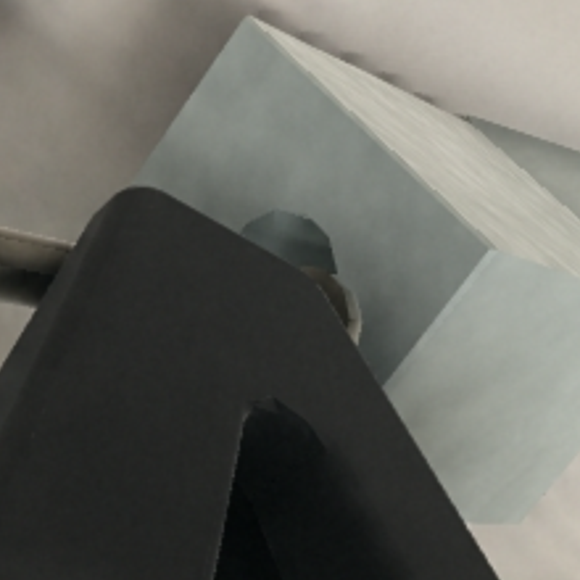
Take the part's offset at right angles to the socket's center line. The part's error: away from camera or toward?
Toward the camera.
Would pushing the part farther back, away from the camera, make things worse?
No
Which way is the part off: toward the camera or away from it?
Toward the camera, 8 mm.
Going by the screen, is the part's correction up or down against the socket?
The correction is up on the screen.
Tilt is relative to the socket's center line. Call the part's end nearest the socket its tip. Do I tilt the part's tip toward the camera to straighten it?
No.
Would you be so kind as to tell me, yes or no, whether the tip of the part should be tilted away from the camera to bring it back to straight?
Yes
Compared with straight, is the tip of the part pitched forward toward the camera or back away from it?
The tip is pitched forward toward the camera.
